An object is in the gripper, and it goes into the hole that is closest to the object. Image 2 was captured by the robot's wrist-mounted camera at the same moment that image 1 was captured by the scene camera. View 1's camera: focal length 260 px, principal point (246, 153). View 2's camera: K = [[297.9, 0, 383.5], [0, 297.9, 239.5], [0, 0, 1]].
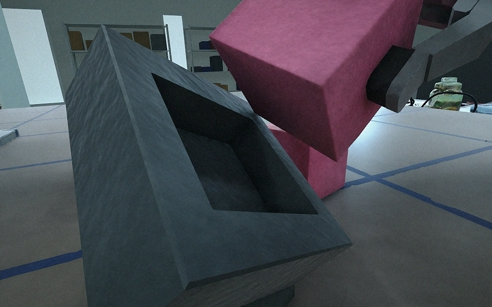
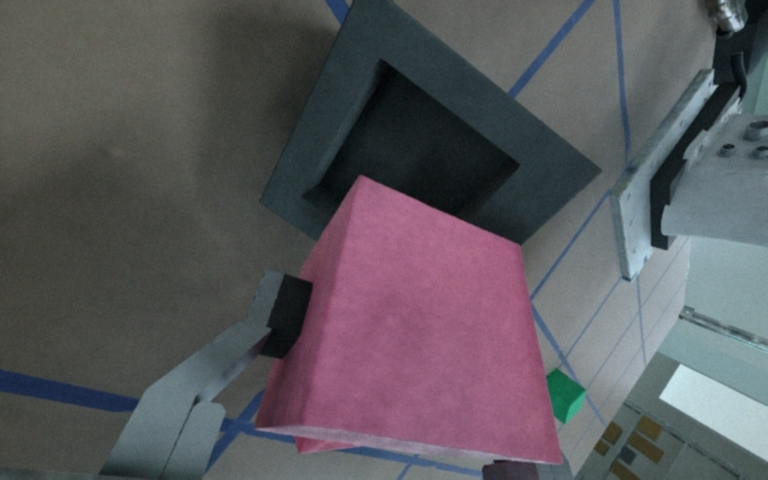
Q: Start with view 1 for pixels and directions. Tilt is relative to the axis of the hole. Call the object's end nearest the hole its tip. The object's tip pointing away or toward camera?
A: toward
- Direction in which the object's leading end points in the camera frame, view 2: [0.10, -0.80, 0.59]
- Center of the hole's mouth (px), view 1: (240, 148)
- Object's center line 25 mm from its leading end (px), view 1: (310, 65)
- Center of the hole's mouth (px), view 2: (400, 182)
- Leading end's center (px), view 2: (399, 255)
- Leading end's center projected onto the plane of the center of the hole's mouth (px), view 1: (250, 133)
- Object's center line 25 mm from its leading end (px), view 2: (393, 319)
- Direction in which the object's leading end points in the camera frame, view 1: [-0.64, 0.76, -0.11]
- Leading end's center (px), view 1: (276, 104)
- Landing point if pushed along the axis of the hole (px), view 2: (405, 234)
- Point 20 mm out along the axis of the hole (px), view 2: (391, 197)
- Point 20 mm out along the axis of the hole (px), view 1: (274, 111)
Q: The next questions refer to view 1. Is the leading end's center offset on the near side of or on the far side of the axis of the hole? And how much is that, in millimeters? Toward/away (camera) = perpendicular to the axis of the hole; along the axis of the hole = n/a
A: 22.6 mm to the far side
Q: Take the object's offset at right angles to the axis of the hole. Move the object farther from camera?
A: No
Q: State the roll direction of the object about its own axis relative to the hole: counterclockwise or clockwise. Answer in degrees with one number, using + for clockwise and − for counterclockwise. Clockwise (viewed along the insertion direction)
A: -3
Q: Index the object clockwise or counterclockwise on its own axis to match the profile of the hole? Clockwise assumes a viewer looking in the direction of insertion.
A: Clockwise
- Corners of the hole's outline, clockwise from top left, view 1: (150, 72), (252, 119), (319, 214), (213, 213)
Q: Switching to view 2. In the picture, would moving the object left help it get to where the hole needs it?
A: Yes
